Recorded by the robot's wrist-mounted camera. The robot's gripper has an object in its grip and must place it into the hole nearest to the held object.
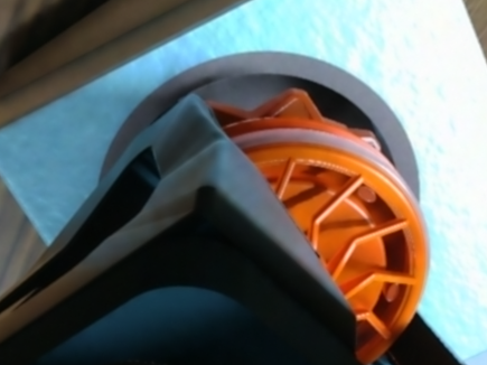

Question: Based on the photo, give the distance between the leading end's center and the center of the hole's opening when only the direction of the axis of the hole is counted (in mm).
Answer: 7 mm
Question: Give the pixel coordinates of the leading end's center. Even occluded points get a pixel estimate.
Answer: [260, 212]
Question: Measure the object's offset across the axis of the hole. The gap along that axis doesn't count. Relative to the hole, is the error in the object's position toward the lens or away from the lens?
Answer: Toward the lens
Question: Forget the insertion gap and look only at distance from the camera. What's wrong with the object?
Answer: Too close to the camera.
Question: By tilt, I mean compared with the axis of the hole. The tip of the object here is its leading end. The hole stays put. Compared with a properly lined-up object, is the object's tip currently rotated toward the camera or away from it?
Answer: The tip is rotated 4° toward the camera.
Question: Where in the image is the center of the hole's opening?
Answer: [260, 209]
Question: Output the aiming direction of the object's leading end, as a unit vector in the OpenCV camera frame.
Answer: [-0.12, -0.45, 0.88]
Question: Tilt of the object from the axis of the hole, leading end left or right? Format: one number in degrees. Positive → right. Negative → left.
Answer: -1
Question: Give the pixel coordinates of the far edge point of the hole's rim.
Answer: [289, 325]
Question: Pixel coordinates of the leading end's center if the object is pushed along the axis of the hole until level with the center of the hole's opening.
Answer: [256, 196]
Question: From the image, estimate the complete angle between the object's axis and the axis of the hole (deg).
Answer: 4°
